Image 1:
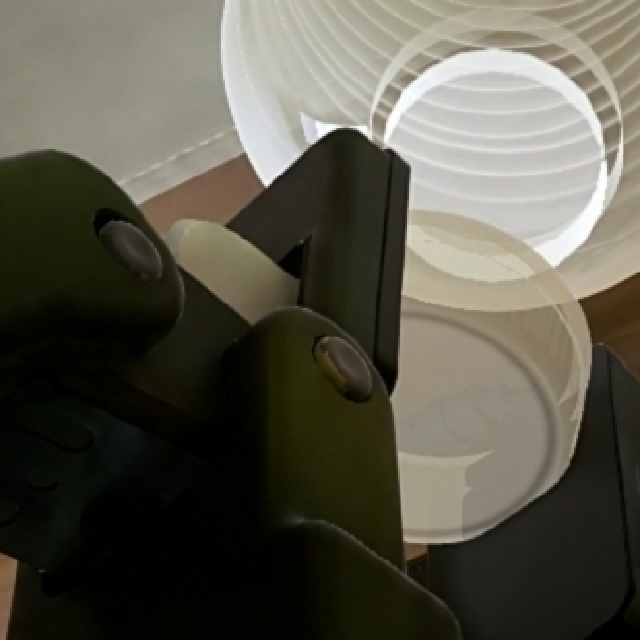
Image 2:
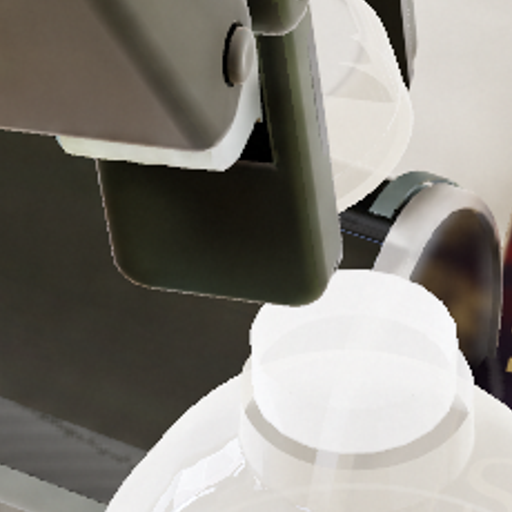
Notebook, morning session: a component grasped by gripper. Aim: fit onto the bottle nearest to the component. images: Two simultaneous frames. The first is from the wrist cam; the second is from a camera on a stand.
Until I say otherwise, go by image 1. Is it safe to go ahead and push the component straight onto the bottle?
Not yet. Tilt the component's tail end 5° right and 12° closer to the camera, pivoting on its leading end. Shift the component 4.9 mm right and 5.8 mm closer to the camera. Then guide it straight on.
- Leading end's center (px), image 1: (429, 342)
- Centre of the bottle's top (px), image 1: (492, 178)
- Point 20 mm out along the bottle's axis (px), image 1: (490, 261)
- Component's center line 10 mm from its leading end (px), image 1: (414, 416)
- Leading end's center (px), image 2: (279, 143)
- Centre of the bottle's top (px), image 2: (353, 337)
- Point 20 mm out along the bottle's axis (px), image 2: (352, 192)
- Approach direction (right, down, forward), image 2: [0.06, 0.78, 0.62]
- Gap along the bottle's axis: 25.0 mm
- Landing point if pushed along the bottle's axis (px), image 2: (284, 325)
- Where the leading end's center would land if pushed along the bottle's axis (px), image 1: (438, 230)

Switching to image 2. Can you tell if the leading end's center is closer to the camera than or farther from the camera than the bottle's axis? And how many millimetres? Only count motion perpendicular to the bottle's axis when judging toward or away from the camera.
Farther, 1.9 mm

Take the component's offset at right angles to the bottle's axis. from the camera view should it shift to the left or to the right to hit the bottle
to the right
